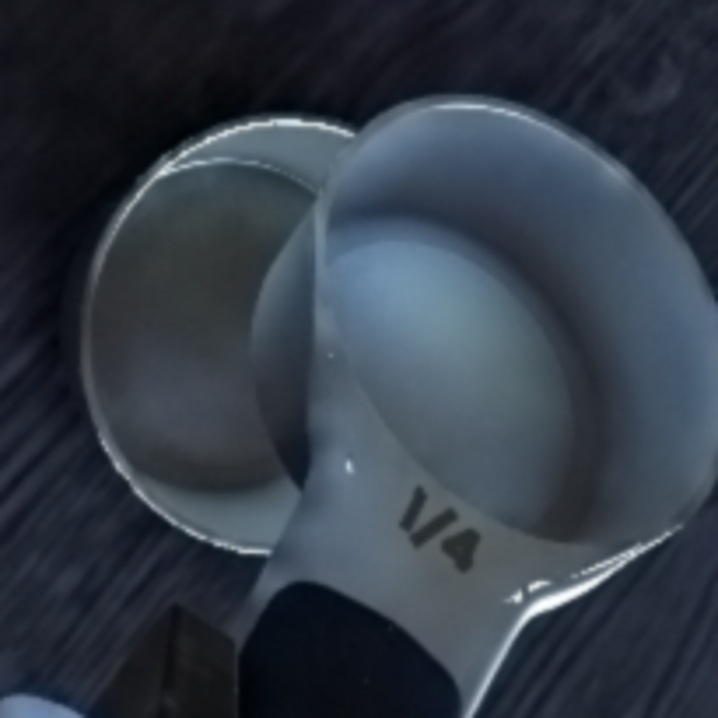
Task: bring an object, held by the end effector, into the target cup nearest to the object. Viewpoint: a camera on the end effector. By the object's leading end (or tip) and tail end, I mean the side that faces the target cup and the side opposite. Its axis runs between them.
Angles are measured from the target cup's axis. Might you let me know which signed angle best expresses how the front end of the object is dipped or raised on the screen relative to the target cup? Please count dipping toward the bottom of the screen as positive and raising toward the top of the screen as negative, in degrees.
+28°
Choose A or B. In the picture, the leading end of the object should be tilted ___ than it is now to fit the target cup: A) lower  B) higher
B
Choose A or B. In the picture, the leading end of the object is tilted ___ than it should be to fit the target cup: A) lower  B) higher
A
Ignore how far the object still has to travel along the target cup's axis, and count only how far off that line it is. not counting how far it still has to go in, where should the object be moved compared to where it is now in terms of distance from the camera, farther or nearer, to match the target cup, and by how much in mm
nearer, 9 mm
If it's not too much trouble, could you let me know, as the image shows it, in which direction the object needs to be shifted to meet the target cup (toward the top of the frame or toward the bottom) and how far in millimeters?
Toward the top of the frame, 4 mm
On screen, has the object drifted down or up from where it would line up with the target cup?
Down
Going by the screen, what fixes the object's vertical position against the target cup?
Bring it higher
